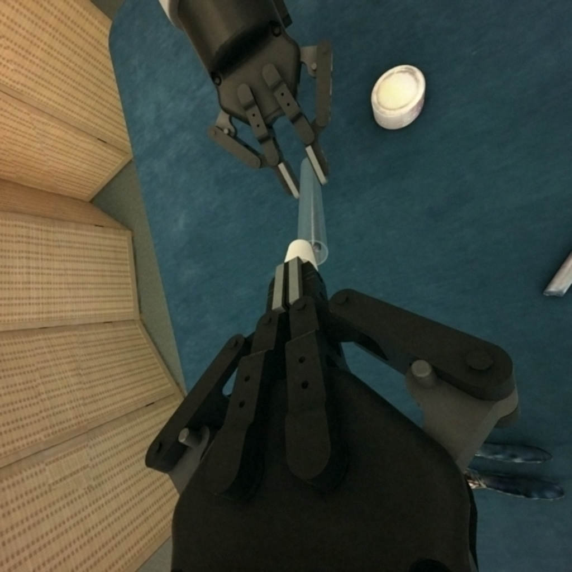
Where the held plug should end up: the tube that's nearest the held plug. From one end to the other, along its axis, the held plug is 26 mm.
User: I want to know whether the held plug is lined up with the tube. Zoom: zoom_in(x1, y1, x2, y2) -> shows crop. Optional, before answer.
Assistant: zoom_in(240, 200, 340, 300)
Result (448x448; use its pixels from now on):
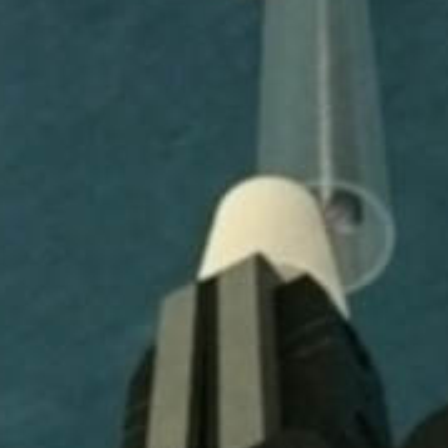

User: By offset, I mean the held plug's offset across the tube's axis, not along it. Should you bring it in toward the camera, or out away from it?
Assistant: Out away from it

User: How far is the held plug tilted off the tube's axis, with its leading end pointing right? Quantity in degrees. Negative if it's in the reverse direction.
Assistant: -1

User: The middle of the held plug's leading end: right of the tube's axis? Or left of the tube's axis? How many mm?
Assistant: Left, 8.2 mm

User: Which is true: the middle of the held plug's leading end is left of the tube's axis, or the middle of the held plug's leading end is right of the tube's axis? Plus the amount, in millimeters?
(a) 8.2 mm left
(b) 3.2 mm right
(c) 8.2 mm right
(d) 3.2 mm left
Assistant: a
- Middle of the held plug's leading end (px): (268, 220)
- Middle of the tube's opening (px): (324, 242)
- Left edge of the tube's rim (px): (261, 243)
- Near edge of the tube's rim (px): (324, 187)
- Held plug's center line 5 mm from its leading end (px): (268, 238)
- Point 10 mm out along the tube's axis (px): (325, 280)
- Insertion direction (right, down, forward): [0.06, -0.64, 0.77]
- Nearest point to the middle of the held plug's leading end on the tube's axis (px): (324, 248)
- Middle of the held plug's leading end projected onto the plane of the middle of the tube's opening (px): (268, 214)
